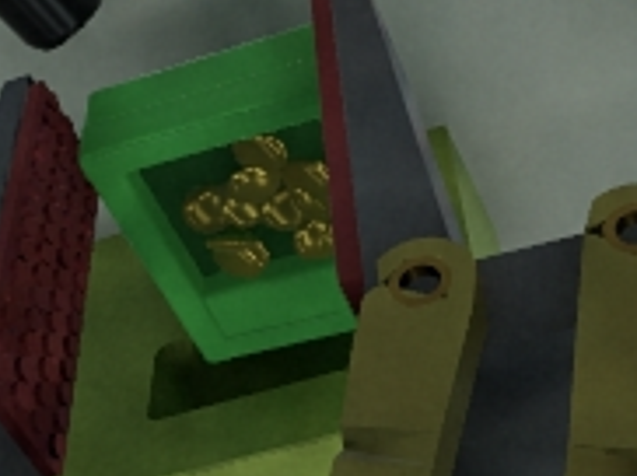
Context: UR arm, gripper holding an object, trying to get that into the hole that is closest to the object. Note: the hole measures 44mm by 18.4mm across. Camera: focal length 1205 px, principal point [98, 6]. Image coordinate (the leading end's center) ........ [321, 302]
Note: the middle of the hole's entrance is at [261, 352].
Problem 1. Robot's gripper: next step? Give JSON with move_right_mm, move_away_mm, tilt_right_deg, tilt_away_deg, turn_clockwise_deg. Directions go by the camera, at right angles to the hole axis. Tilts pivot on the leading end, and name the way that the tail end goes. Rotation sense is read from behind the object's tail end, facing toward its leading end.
{"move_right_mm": -13.5, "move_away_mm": -0.5, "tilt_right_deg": 0, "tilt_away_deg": 9, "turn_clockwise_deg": -1}

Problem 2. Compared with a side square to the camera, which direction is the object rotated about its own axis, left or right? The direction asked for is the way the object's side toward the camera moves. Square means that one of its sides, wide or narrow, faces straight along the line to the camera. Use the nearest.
left

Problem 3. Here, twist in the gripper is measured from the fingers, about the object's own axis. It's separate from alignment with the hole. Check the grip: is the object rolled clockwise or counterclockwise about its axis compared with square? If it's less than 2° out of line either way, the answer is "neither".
neither
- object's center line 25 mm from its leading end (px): [271, 209]
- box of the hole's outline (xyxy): [146, 281, 384, 423]
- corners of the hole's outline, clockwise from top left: [155, 347], [376, 281], [384, 358], [146, 423]
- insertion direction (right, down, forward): [0.47, 0.80, 0.38]
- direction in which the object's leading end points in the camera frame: [0.43, 0.74, 0.52]
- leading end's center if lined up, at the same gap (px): [255, 342]
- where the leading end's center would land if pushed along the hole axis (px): [327, 312]
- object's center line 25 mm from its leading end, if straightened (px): [261, 196]
